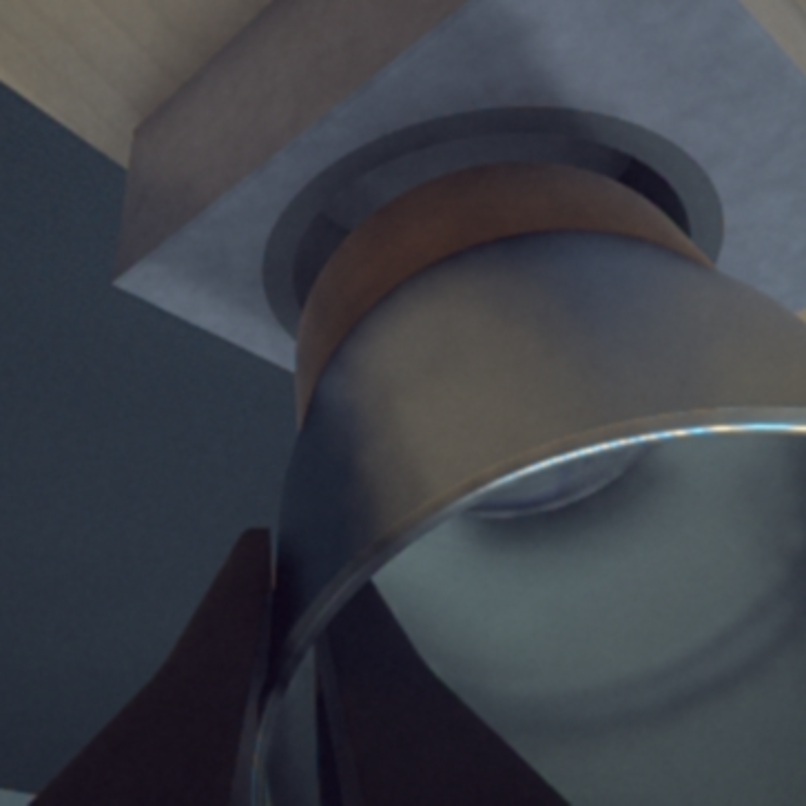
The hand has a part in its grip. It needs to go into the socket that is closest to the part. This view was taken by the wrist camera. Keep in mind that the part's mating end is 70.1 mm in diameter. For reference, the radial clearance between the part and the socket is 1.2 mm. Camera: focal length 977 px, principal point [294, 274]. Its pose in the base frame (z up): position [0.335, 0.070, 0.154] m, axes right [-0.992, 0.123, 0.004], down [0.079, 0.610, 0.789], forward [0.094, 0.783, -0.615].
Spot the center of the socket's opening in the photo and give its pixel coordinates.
[486, 274]

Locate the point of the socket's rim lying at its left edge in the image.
[297, 303]

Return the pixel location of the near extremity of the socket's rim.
[464, 138]

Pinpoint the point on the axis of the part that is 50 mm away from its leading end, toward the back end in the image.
[585, 557]

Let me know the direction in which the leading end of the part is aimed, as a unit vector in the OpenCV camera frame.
[0.00, -0.39, 0.92]

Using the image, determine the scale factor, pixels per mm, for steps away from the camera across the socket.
3.2

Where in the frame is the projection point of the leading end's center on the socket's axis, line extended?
[503, 380]

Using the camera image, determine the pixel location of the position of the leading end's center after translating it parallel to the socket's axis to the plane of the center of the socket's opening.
[485, 252]

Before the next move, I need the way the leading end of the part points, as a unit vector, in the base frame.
[0.06, 0.48, -0.88]

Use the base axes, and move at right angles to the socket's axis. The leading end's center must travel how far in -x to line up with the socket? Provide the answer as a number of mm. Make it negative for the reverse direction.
0.4

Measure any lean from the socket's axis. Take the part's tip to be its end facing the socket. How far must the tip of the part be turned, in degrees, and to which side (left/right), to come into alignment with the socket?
7 degrees, right

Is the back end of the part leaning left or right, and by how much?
Right, 7°

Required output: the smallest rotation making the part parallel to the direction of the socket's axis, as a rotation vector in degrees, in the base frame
[-29, 3, 0]

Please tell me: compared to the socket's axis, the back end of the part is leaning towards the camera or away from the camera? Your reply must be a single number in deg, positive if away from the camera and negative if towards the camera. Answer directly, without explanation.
-28

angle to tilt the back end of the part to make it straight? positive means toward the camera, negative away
-28°

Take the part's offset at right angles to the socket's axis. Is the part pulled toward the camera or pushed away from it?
pulled

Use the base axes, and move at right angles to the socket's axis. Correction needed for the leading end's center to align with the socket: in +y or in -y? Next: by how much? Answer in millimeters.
+y, 6.6 mm
